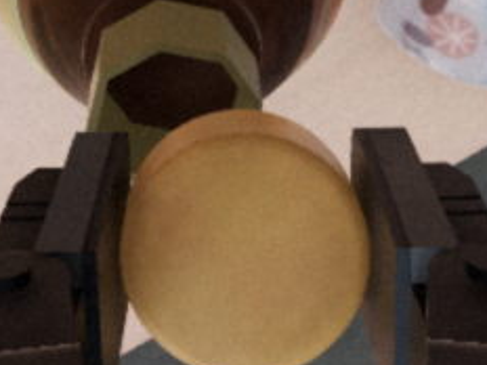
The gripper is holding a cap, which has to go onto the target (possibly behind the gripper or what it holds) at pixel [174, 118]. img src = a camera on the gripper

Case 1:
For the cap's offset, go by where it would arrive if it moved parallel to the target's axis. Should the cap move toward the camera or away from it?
toward
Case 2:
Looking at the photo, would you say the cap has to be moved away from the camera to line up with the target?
No
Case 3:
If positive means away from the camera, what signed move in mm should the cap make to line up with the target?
-6.4 mm
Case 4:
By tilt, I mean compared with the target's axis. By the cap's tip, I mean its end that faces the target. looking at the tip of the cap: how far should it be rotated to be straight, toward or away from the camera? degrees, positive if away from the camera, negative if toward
-23°
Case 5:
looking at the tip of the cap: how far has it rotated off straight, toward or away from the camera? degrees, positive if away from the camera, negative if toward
+23°
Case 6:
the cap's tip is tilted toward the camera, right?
no
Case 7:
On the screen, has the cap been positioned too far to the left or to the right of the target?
It has been positioned too far to the right.
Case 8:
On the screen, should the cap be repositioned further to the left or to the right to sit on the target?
It should be repositioned further to the left.
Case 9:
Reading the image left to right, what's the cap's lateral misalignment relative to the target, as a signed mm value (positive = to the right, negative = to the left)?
+8.3 mm
